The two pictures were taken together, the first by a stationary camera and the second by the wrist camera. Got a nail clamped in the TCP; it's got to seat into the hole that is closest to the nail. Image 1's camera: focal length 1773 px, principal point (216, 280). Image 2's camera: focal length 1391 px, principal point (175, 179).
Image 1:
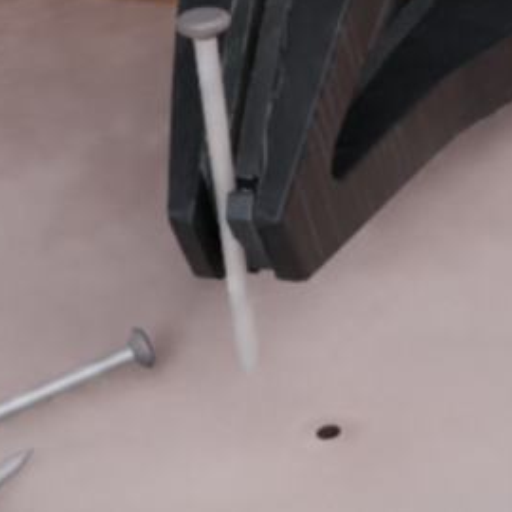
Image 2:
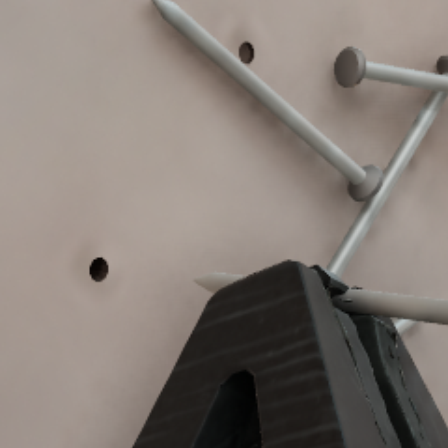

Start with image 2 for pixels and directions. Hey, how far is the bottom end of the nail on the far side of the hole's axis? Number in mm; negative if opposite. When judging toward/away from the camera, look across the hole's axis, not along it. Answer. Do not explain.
6.4
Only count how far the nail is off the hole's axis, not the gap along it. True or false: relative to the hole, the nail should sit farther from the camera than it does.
False
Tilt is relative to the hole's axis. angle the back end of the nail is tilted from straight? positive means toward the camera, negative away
+5°
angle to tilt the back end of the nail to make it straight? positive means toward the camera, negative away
-5°
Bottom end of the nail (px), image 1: (251, 382)
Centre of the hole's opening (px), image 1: (328, 432)
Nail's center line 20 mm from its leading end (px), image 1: (227, 201)
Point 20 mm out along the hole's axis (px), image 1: (291, 259)
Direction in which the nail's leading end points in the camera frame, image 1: [0.12, 0.86, 0.49]
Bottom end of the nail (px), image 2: (194, 280)
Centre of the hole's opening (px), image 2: (99, 269)
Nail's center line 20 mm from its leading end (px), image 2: (339, 298)
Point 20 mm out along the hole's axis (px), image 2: (244, 286)
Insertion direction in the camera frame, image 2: [-0.68, -0.03, 0.73]
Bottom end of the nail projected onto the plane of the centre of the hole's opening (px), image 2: (146, 274)
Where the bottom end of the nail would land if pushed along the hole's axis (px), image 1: (265, 440)
